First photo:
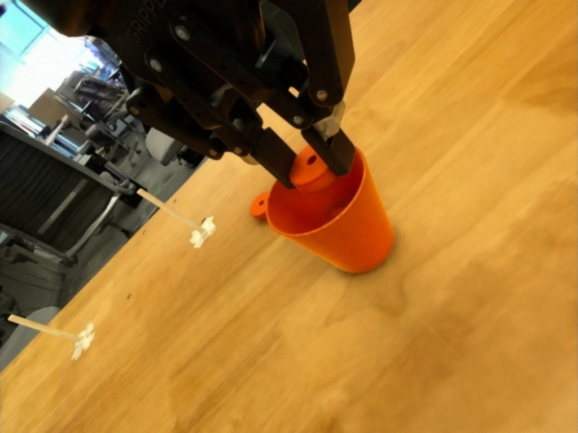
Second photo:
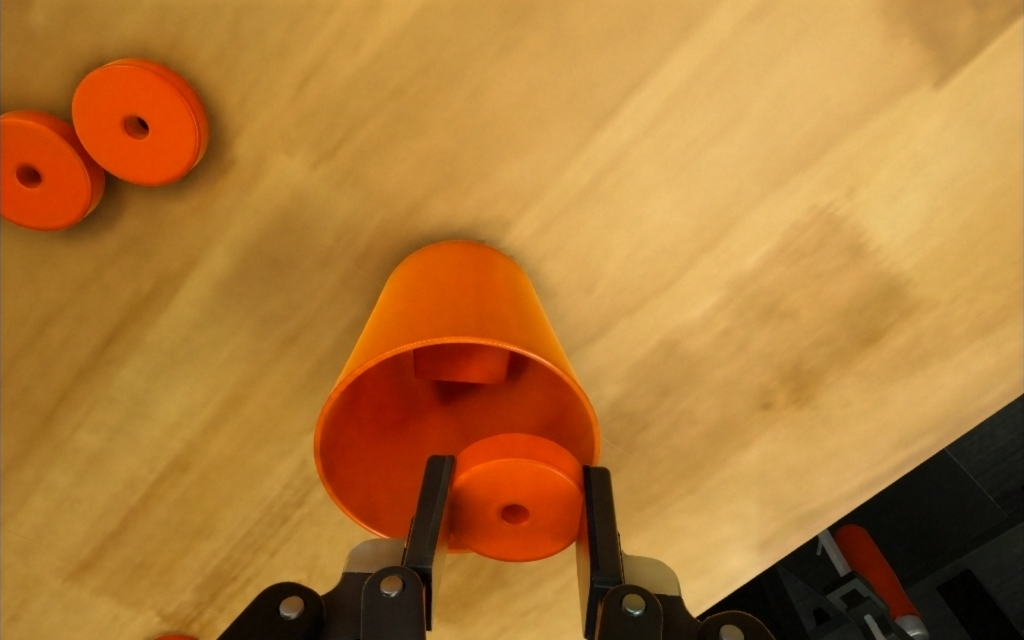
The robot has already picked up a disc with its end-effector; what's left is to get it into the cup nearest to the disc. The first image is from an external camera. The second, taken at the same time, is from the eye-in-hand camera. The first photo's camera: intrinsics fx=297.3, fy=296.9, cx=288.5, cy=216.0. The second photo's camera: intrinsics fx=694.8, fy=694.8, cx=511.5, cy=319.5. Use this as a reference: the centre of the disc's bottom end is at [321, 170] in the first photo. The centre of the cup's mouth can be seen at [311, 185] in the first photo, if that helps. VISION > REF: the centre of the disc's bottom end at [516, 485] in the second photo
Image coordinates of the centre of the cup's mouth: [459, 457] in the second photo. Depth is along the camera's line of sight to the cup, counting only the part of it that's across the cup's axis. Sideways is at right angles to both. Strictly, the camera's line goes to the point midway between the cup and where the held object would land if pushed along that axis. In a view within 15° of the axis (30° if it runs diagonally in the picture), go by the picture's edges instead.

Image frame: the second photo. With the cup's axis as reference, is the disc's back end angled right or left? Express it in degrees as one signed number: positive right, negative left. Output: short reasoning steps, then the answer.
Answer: Leading end at [516, 485]
10 mm back along its center line: [515, 514]
If it were straight, that would be at [519, 514]
The difference has a component of 3.9 px left
At about 4.01 px/mm, that's 3.9 / 4.01 = 1.0 mm
Its back end leans asin(1.0 / 10) = 6° that way, so its leading end points right
Answer: -6
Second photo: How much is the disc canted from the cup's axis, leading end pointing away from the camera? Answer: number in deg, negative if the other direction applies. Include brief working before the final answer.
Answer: If it were straight, the disc would be seen about 45° from end-on
It's seen about 45° from end-on
Its back end leans 45 - 45 = 0°
Answer: 0
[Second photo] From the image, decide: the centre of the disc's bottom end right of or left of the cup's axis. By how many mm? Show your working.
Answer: Leading end at [516, 485], cup at [459, 457]
Gap along the axis ≈ 11.8 mm
Pushed straight in, it lands at [513, 454]
Its miss has a component of 54.5 px right
Scale that way ≈ 3.63 px/mm
Offset = 54.5 / 3.63 = 15.0 mm
Answer: right, 15.0 mm
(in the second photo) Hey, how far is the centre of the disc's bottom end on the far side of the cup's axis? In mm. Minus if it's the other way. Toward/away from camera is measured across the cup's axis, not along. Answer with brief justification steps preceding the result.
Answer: The second photo: leading end at [516, 485], cup at [459, 457]
The first photo: leading end at [321, 170], cup at [311, 185]
Let g be the gap along the axis, d the offset away from the second photo's camera, and s the offset to the right in the second photo
s ≈ 15.0 mm
In the second photo it looks 7.5 mm out along the axis: 0.67 g + 0.74 d - 0.04 s = 7.5
In the first photo it looks 3.0 mm out along the axis: 0.79 g - 0.46 d - 0.41 s = 3.0
Solving: g = 11.8 mm, d = 0.3 mm
Answer: 0.3
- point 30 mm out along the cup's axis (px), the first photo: [285, 156]
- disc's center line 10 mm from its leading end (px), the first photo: [311, 160]
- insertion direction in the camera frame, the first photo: [0.57, 0.53, 0.64]
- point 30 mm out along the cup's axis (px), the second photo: [459, 543]
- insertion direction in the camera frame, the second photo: [-0.07, -0.52, 0.85]
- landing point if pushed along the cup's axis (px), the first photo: [330, 181]
